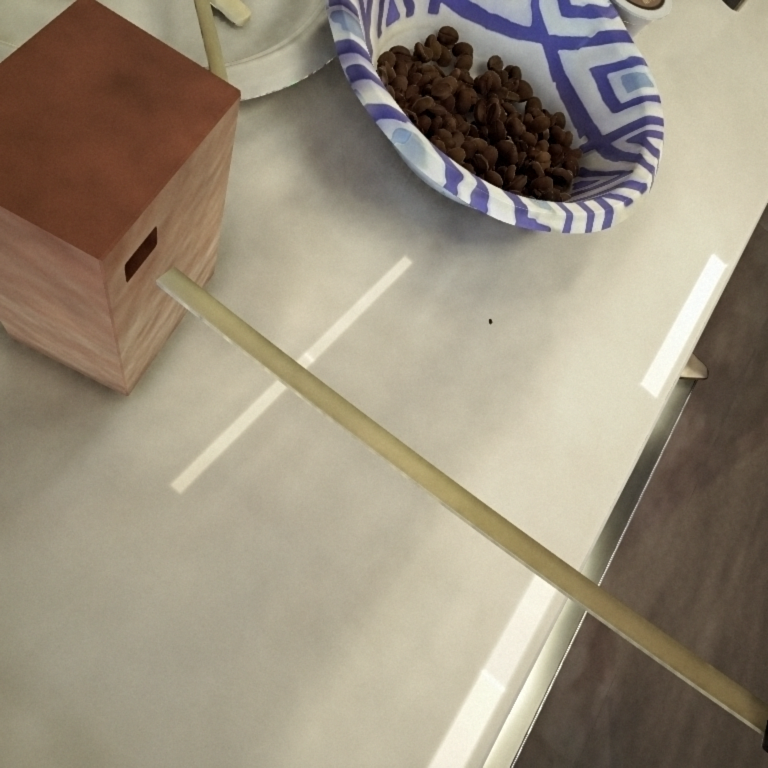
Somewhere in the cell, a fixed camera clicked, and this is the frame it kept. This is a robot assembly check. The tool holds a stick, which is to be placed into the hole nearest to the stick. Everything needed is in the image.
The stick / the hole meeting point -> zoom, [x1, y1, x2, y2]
[100, 190, 290, 380]
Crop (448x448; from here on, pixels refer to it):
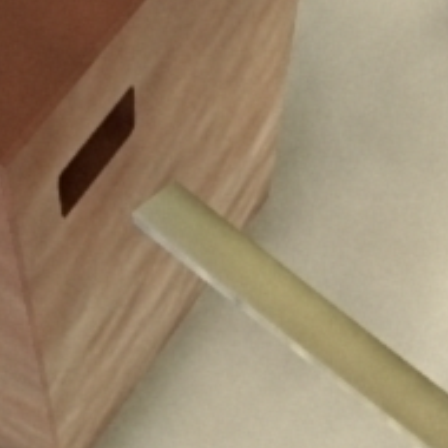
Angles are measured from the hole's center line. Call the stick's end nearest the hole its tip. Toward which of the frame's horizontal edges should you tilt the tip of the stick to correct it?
Toward the bottom edge
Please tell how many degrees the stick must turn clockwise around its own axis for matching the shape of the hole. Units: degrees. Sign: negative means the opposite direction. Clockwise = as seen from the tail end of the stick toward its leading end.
-1.0
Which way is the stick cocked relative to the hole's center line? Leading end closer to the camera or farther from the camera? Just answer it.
farther
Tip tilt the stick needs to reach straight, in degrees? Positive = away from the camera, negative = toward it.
-13.2°
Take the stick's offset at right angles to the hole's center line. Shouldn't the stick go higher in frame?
Yes
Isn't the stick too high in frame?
No
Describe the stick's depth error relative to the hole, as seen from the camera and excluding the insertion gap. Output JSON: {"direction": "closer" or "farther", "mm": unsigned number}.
{"direction": "farther", "mm": 2}
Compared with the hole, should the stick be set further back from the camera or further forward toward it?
Further forward
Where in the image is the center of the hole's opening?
(98, 152)
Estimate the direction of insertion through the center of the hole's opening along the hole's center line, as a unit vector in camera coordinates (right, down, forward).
[-0.86, -0.48, -0.16]
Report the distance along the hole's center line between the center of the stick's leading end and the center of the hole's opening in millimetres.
6 mm
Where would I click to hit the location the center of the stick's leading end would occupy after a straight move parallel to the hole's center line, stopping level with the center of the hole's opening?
(95, 169)
